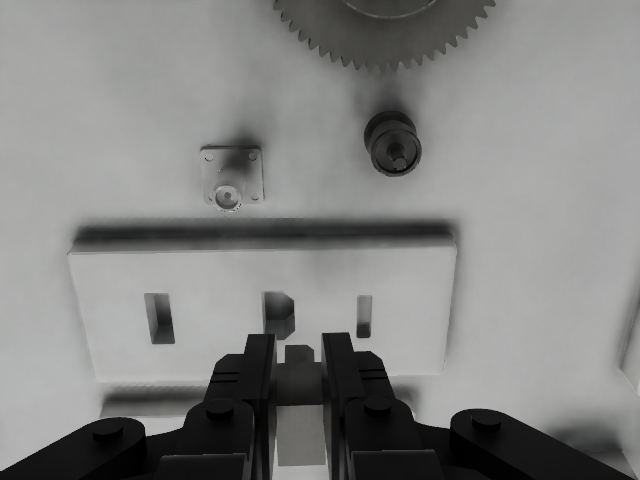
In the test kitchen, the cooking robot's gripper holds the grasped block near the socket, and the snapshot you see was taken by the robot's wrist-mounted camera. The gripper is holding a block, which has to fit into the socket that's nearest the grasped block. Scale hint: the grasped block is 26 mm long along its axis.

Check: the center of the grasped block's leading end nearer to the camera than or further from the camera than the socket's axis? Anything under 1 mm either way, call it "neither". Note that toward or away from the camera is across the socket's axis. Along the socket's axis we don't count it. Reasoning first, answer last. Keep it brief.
Leading end at [300, 367], socket at [278, 316]
Gap along the axis ≈ 22.6 mm
Pushed straight in, it lands at [300, 321]
Its miss has a component of 4.2 px further from the camera
Scale that way ≈ 2.6 px/mm
Offset = 4.2 / 2.6 = 1.6 mm
=> further
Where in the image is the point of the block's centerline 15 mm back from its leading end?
[300, 405]
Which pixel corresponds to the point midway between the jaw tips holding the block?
[299, 382]
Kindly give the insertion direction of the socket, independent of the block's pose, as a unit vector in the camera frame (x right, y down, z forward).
[-0.02, -0.47, 0.88]
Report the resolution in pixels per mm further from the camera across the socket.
2.6
